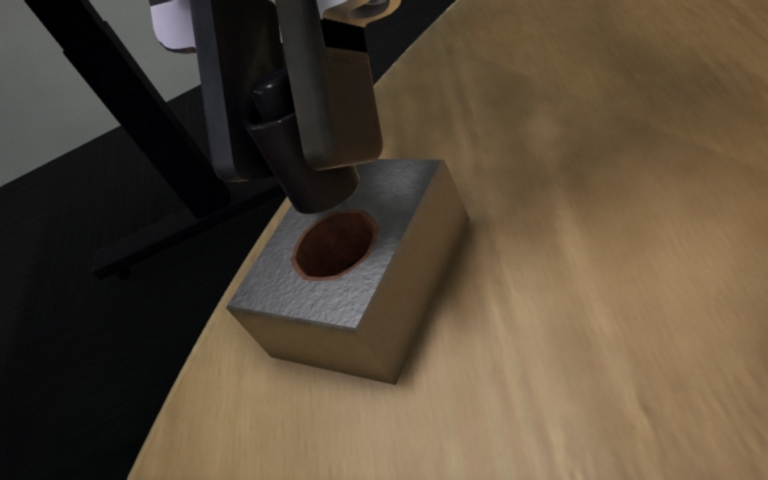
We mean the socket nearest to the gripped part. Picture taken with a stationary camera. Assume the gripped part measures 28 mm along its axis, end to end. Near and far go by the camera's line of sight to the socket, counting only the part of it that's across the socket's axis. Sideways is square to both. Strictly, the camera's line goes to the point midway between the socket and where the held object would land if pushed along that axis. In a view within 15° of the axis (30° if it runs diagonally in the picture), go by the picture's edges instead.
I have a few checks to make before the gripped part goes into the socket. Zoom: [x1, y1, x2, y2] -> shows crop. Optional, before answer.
[170, 10, 450, 290]
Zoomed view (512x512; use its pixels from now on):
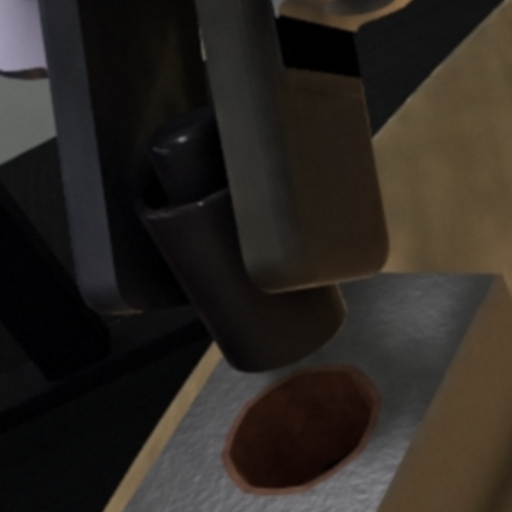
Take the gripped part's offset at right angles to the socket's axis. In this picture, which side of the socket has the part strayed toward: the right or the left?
It has strayed toward the right.
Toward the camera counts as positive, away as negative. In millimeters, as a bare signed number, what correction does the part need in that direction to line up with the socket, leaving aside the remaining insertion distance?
-2.3
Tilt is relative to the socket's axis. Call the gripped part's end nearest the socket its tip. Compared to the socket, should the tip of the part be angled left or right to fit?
Right.
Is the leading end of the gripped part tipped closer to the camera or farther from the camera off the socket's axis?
closer
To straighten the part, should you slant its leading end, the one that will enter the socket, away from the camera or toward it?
away
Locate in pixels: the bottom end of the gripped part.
(287, 335)
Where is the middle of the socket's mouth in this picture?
(300, 427)
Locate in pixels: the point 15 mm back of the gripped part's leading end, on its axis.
(235, 229)
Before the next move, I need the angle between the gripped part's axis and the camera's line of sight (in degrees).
64
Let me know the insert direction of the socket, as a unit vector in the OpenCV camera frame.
[0.37, 0.65, 0.66]
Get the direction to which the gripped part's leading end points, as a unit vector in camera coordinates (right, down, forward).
[0.35, 0.78, 0.52]
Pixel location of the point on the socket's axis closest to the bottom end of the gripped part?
(247, 347)
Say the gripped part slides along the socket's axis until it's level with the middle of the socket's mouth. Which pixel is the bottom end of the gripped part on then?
(337, 417)
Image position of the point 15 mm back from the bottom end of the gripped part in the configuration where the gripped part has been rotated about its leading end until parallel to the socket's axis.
(230, 243)
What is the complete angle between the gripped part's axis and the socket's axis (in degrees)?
11
